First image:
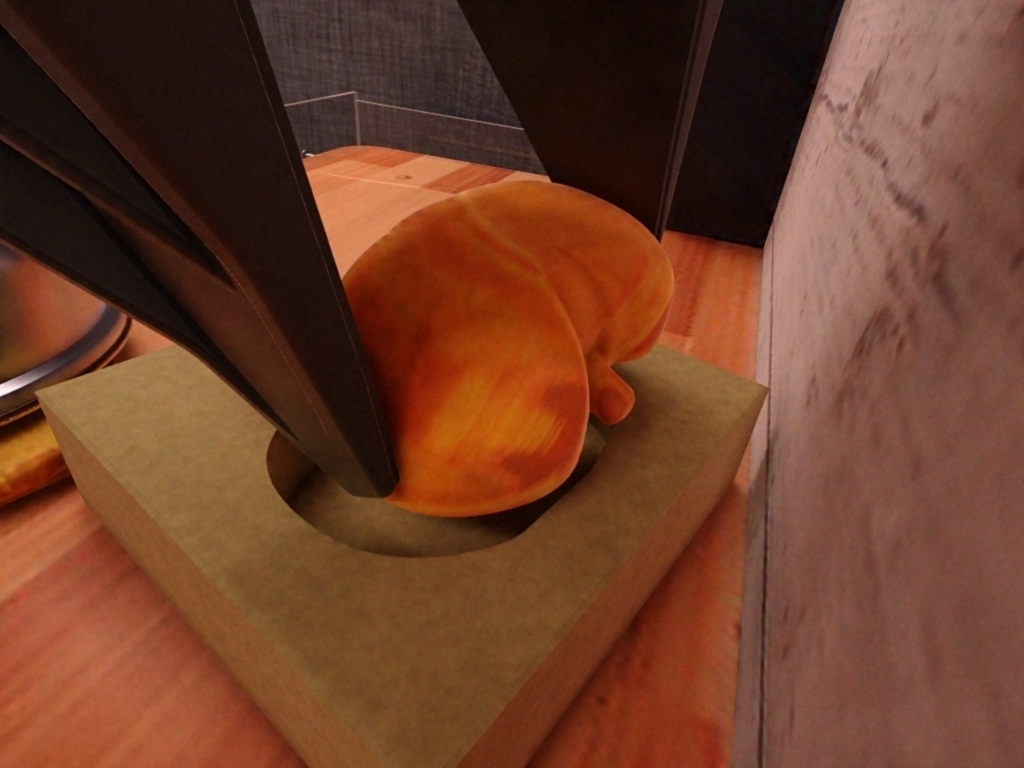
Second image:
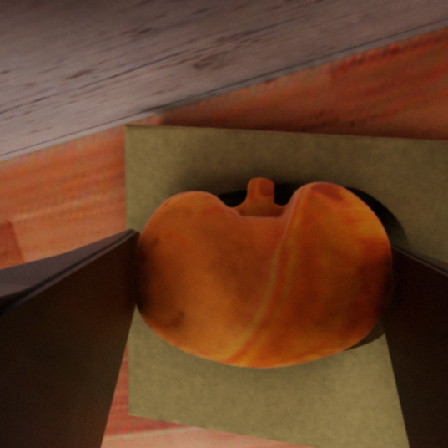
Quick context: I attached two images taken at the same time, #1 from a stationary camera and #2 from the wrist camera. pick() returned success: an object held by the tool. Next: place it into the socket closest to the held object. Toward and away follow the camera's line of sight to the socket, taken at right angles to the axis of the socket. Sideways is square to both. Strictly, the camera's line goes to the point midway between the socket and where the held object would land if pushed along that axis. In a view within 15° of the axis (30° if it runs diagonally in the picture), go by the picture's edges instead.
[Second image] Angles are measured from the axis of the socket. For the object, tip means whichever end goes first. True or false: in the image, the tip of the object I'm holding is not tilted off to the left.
False

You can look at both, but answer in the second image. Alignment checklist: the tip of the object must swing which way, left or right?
right

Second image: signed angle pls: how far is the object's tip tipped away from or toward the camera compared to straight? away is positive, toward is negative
+10°

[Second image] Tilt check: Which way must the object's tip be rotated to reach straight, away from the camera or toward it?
The tip must be rotated 10° toward the camera.
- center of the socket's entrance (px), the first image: x=462, y=409
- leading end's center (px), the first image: x=499, y=357
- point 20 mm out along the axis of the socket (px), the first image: x=466, y=304
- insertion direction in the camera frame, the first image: [-0.08, 0.83, 0.55]
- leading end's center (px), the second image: x=260, y=271
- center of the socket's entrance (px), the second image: x=287, y=273
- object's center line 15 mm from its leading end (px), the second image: x=263, y=284
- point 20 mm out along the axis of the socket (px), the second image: x=276, y=295
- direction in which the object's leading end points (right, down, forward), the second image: [-0.01, -0.23, 0.97]
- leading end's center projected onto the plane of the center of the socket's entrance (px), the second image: x=266, y=262
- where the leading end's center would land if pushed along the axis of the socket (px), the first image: x=496, y=400
